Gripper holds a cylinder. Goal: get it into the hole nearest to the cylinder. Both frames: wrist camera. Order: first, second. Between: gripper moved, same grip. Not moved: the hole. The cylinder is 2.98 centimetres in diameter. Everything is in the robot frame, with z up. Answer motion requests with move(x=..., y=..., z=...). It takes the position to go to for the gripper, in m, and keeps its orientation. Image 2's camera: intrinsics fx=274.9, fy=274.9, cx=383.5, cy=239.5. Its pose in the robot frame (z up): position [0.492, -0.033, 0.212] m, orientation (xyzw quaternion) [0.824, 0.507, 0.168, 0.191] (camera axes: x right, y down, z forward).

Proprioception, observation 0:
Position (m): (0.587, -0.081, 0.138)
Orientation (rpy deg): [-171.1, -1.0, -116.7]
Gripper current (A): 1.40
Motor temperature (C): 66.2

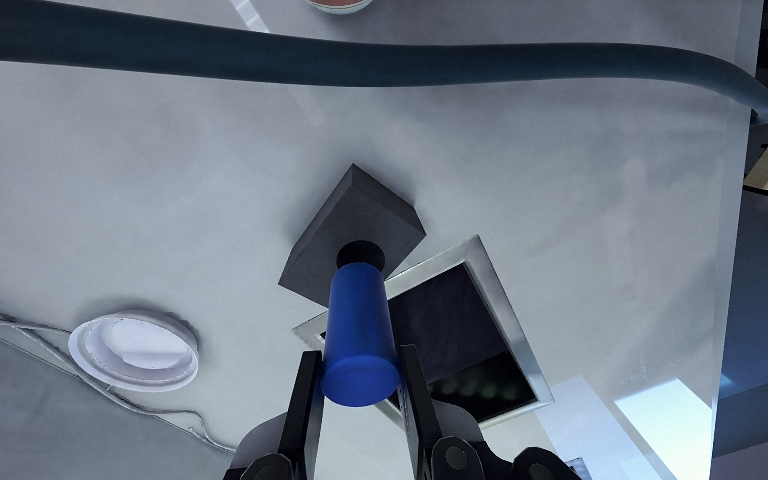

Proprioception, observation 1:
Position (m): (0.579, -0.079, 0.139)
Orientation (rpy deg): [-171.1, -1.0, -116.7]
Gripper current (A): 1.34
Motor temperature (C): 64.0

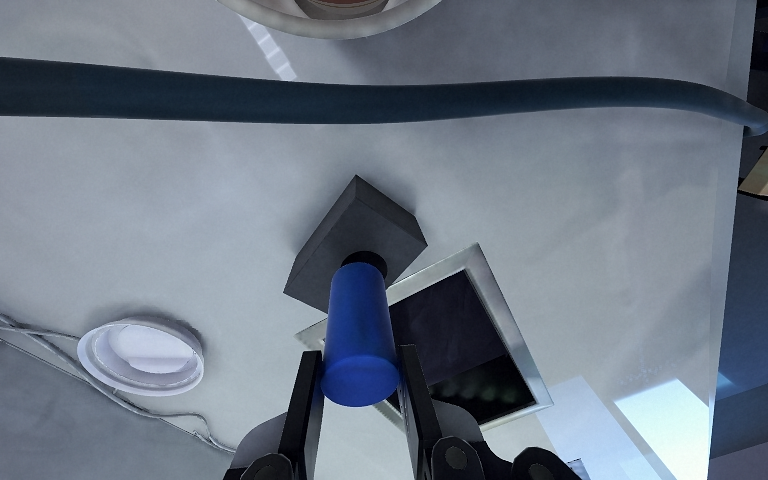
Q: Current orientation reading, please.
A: [-171.1, -1.0, -116.7]

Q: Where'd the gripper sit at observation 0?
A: (0.587, -0.081, 0.138)
